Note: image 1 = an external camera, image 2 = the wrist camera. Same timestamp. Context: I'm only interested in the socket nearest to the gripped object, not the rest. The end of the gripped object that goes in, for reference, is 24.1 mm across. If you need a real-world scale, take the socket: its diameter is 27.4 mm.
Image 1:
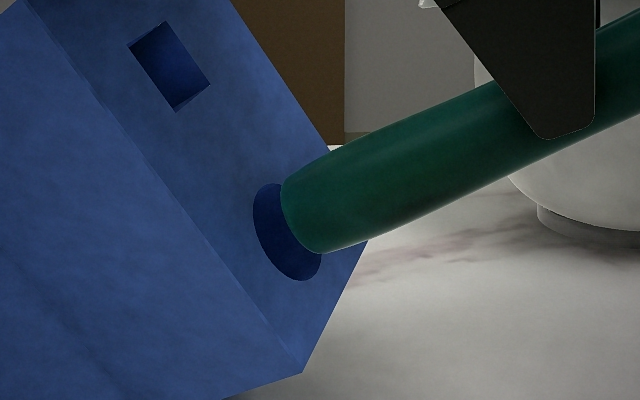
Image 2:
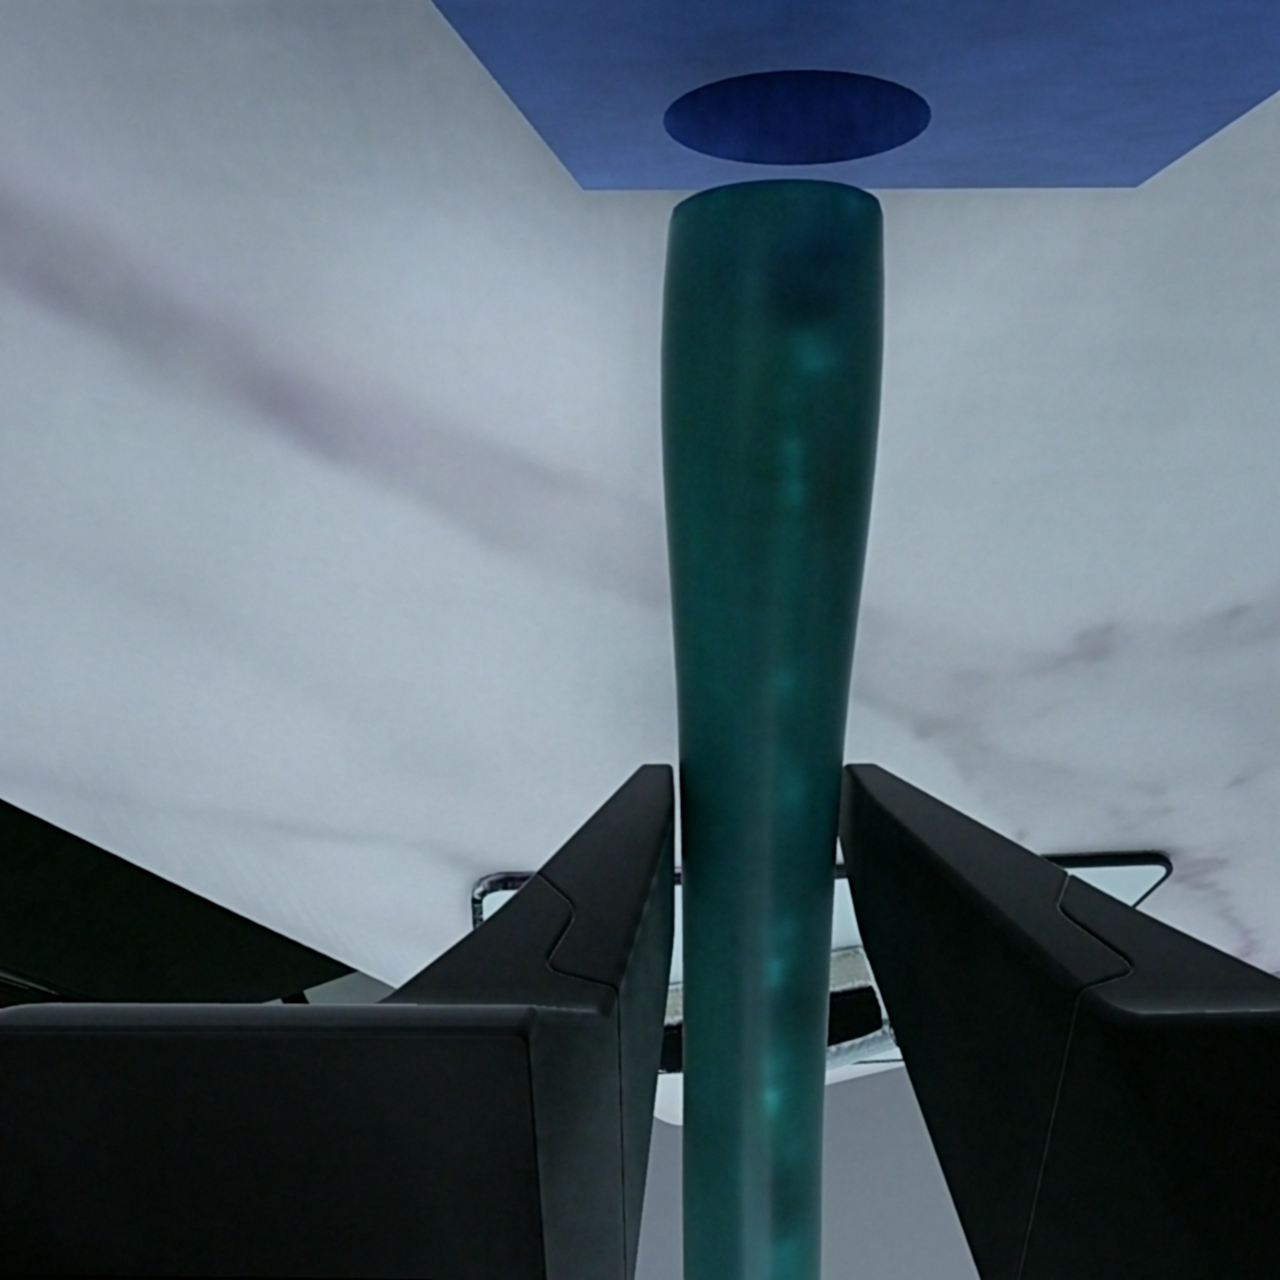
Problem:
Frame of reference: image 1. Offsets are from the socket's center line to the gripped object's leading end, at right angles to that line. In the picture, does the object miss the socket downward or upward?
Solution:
It misses upward in the picture.
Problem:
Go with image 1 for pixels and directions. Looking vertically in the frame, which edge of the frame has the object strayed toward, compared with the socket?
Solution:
The top edge
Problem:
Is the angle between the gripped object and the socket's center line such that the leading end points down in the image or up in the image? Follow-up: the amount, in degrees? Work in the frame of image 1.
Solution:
0.5 degrees down
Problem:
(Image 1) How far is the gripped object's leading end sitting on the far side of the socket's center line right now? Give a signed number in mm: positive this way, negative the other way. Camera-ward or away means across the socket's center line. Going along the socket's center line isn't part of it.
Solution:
-2.2
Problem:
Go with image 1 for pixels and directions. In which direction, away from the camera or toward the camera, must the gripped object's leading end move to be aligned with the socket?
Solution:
Away
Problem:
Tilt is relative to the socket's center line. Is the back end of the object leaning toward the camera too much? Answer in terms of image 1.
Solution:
No
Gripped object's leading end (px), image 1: (304,215)
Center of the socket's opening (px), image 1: (288,231)
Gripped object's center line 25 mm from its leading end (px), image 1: (386,176)
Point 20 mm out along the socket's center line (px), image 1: (348,203)
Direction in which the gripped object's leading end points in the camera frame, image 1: [-0.79, 0.39, 0.47]
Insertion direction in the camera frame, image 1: [-0.77, 0.37, 0.52]
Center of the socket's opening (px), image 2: (794,124)
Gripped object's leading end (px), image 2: (773,203)
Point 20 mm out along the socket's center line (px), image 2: (779,328)
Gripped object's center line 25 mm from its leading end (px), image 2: (768,448)
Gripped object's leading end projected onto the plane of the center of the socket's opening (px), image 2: (779,116)
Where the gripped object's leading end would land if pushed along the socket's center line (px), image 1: (281,226)
